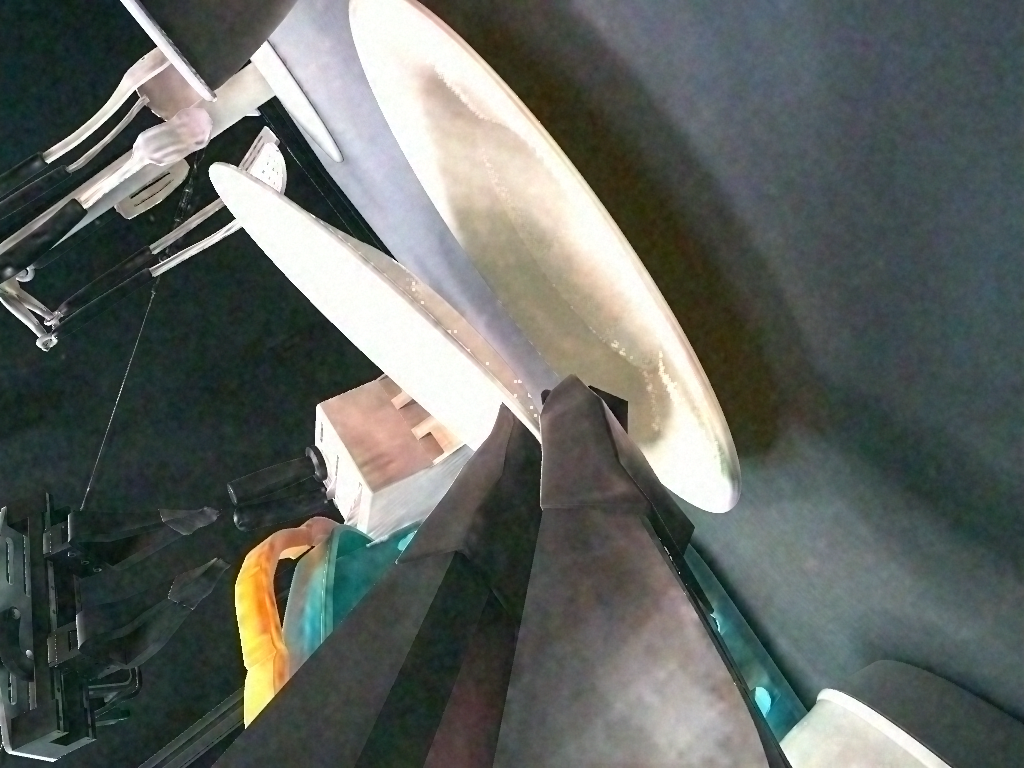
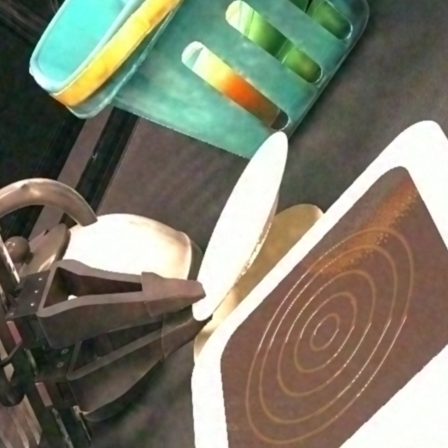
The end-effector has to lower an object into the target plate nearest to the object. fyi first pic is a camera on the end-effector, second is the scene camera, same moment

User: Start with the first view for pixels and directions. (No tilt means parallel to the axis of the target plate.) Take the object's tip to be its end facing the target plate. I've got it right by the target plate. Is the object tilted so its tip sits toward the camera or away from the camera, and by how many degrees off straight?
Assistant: Tip away from the camera, 8.4°
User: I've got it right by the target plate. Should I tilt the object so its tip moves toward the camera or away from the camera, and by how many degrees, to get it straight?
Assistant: Tip toward the camera, 8.4°
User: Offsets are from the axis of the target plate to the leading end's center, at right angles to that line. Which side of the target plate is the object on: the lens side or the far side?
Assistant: the far side
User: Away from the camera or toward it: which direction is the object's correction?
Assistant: Toward the camera.
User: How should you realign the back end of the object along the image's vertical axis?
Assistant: Tilt it up
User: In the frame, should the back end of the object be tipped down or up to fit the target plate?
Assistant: up
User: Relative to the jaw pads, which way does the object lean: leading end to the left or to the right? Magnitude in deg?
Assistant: 43.3 degrees right
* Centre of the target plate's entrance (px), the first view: (528, 278)
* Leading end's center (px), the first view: (441, 332)
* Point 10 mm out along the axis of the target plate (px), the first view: (481, 313)
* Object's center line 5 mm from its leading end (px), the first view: (424, 351)
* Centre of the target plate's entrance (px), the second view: (256, 289)
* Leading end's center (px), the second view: (254, 232)
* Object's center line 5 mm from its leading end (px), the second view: (245, 228)
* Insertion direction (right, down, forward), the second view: [0.80, 0.55, 0.24]
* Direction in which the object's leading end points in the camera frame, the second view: [0.91, 0.42, 0.09]
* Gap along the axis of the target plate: 17 mm
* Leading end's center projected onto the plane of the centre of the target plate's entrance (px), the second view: (281, 251)
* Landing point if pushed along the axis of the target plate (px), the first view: (507, 283)
